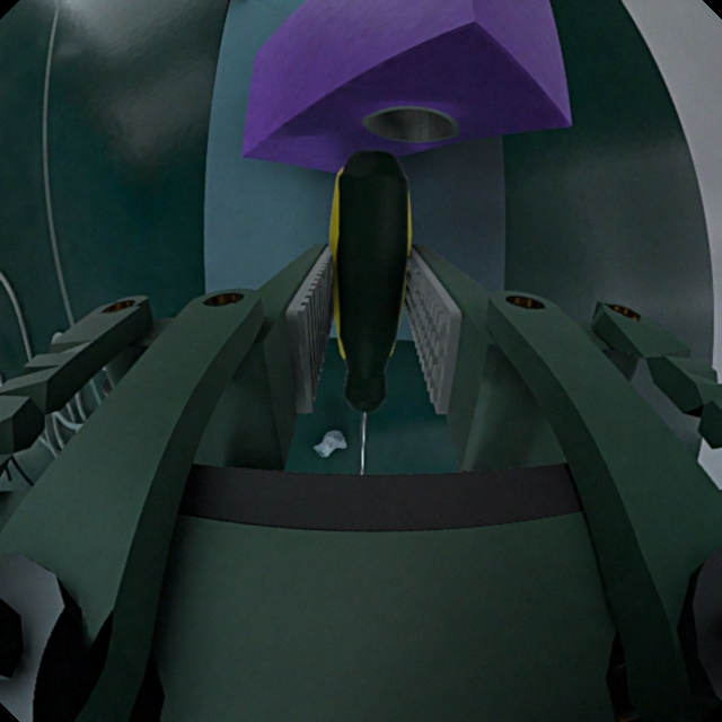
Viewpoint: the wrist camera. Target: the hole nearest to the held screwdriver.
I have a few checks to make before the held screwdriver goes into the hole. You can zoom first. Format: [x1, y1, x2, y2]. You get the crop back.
[190, 30, 580, 420]
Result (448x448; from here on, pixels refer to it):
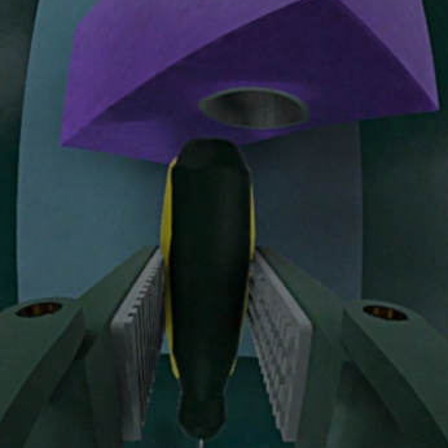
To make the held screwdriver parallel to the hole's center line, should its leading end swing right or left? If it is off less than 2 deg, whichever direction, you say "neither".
neither
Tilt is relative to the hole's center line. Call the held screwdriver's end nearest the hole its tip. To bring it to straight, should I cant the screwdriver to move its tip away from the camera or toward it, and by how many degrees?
Tip away from the camera, 9°
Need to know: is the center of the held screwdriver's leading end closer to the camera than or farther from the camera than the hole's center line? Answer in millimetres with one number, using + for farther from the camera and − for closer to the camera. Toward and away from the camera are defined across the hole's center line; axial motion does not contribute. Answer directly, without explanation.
-3
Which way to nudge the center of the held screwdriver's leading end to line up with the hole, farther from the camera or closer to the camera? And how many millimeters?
3 mm farther
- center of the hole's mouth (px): (255, 110)
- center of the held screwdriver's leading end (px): (211, 138)
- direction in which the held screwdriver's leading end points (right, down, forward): [0.03, -0.91, -0.41]
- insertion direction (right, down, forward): [0.04, -0.97, -0.26]
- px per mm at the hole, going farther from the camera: 1.3
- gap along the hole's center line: 11 mm
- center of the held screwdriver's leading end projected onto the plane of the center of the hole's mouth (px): (212, 105)
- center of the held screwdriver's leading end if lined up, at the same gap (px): (254, 142)
